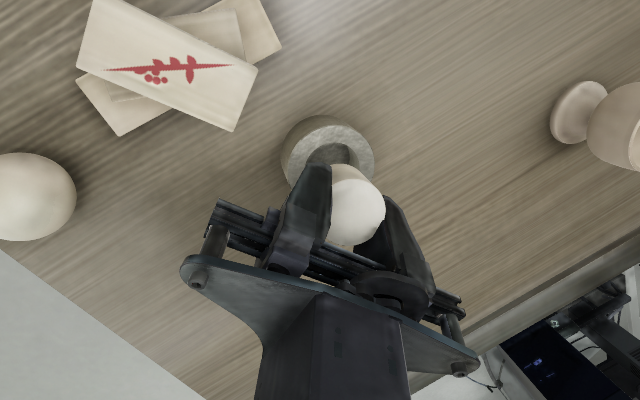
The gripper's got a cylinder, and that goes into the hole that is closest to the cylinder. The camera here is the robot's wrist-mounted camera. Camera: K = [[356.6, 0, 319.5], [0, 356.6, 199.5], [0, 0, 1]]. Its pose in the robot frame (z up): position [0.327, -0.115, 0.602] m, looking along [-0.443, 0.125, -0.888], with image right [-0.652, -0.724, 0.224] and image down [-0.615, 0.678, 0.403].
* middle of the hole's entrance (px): (332, 170)
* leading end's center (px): (338, 192)
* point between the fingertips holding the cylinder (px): (344, 197)
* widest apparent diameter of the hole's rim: 57 px
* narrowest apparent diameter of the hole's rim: 52 px
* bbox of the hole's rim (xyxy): [304, 142, 359, 196]
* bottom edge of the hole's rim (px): (331, 196)
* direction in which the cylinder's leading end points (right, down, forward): [-0.13, -0.30, 0.94]
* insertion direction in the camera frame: [-0.22, -0.40, 0.89]
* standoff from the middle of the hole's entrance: 20.3 mm
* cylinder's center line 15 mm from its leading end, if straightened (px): (347, 205)
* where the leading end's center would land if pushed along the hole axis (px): (328, 178)

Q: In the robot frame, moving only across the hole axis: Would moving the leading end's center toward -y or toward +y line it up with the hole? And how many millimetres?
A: 4.5 mm -y

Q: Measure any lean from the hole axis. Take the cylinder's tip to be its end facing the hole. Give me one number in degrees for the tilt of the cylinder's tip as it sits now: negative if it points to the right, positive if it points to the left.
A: -5.6°

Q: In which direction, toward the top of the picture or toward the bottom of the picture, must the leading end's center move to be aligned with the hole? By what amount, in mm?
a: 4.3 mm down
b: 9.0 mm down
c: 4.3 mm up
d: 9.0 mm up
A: c

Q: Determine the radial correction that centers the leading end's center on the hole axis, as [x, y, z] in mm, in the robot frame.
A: [1.7, -4.5, 0.0]

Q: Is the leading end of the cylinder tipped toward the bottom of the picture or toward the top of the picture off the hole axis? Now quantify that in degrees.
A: 6.5 deg down

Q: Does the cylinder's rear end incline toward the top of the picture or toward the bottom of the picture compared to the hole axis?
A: up

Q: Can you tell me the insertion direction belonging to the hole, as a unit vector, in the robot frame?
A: [0.00, 0.00, -1.00]
